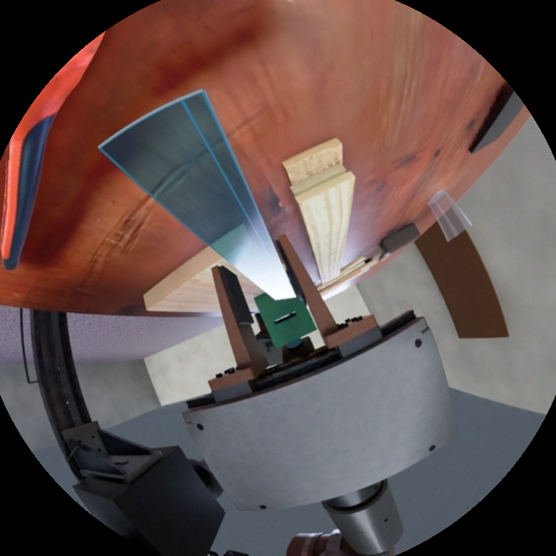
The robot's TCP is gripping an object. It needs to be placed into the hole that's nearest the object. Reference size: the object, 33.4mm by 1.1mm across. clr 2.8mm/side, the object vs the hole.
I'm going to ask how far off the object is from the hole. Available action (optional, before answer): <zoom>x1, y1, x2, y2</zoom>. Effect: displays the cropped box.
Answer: <zoom>230, 240, 330, 340</zoom>
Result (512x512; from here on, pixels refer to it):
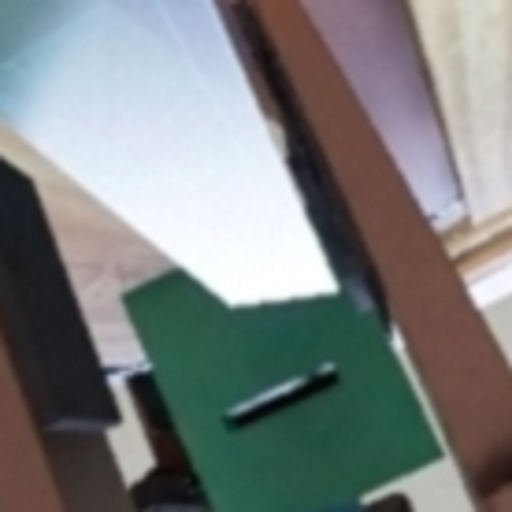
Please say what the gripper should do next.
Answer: Twist the object 18 degrees counterclockwise, as seen from its rear end. Shift the object 32 mm down in the image. Then push it straight in.
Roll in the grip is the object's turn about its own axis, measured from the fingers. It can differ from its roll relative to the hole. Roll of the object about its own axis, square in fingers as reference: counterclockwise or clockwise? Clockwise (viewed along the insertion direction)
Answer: clockwise
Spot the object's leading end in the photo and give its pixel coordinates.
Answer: (284, 296)
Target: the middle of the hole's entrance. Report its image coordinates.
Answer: (280, 398)
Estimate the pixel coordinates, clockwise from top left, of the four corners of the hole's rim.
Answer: (219, 414), (332, 362), (341, 381), (228, 434)
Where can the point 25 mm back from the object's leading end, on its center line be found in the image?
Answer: (275, 285)
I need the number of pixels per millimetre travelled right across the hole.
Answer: 3.2
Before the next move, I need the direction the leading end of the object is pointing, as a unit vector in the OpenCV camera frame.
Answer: [0.14, 0.22, 0.96]
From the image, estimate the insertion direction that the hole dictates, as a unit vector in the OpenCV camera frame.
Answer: [0.15, 0.22, 0.96]
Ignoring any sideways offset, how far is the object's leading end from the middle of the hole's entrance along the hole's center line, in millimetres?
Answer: Unclear when looking along the axis: probably 0 to 25 mm. A side view would help.
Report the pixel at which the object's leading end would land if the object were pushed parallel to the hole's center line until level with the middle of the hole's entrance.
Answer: (285, 297)
